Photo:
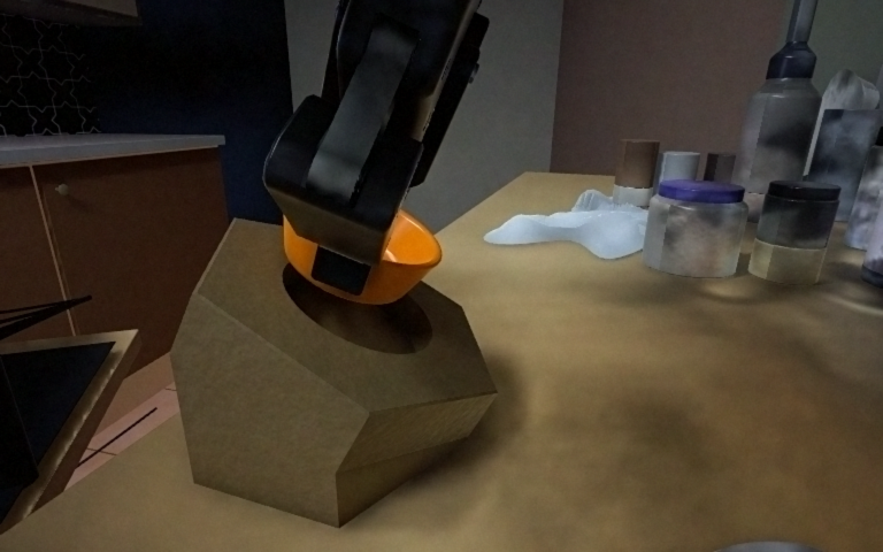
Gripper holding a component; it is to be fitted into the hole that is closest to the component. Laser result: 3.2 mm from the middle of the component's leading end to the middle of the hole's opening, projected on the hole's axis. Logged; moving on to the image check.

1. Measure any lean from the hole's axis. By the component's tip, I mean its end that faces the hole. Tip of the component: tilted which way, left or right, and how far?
2° to the right

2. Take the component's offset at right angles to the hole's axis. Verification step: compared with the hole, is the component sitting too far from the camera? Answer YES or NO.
YES

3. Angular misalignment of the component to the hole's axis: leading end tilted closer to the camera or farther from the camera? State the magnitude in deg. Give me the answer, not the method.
Farther, 3°

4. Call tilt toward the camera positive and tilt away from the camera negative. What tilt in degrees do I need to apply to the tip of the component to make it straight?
+3°

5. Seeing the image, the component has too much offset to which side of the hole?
The left

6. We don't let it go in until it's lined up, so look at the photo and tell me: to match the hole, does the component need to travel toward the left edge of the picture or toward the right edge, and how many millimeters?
Toward the right edge, 13 mm
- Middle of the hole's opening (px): (361,300)
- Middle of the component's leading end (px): (346,268)
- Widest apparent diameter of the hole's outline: 164 px
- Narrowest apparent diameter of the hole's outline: 73 px
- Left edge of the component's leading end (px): (288,241)
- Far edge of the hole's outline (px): (373,272)
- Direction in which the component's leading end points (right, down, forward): [-0.44, 0.81, 0.38]
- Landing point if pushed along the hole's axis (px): (343,273)
